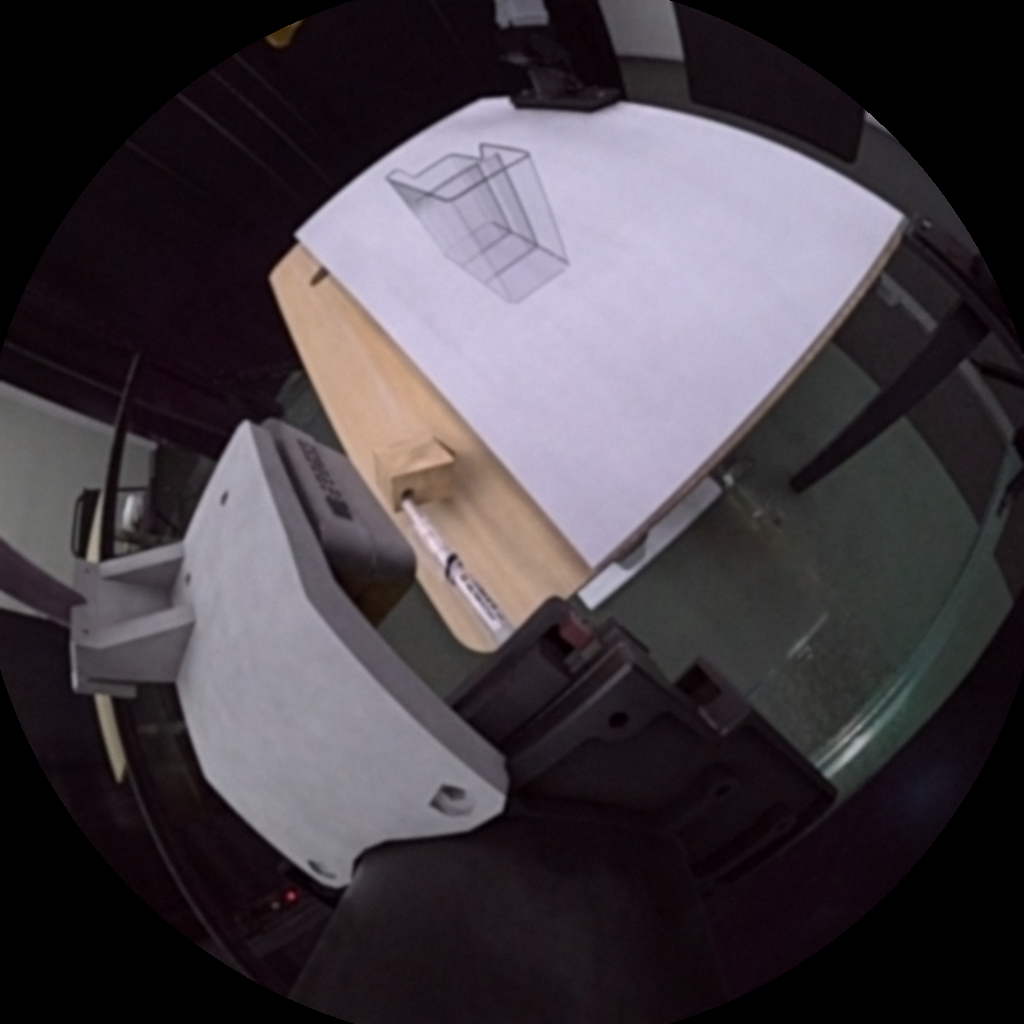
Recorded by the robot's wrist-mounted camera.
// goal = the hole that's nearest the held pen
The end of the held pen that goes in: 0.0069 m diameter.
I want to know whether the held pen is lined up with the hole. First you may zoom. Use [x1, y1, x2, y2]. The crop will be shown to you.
[370, 450, 470, 550]
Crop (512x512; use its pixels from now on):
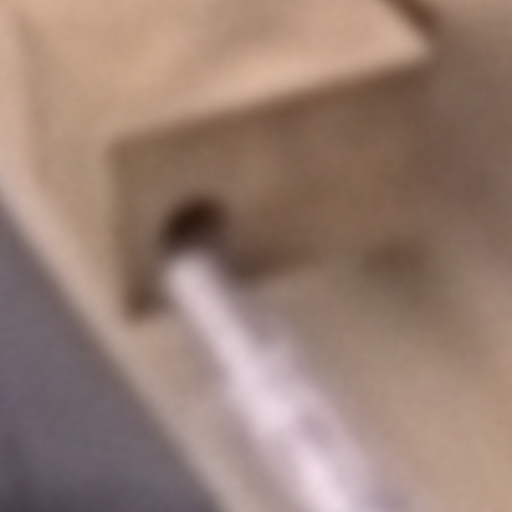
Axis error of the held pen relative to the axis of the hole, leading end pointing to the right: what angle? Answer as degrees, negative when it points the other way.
-2
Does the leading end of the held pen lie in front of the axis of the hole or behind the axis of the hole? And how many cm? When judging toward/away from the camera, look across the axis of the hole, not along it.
0.22 cm behind
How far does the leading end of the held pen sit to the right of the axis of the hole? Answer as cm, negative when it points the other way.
-0.35
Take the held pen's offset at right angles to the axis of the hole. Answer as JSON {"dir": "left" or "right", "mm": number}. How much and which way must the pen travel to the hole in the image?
{"dir": "right", "mm": 3.5}
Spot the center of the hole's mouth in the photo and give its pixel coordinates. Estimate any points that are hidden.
[195, 229]
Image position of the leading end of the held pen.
[180, 264]
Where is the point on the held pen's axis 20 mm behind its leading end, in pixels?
[257, 373]
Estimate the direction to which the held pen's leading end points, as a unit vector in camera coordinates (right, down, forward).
[-0.59, -0.58, 0.57]
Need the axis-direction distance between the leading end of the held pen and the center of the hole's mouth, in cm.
0.11
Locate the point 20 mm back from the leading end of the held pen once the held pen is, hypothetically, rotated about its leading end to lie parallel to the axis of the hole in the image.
[252, 375]
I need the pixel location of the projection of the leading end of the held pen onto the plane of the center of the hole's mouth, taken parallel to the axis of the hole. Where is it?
[176, 259]
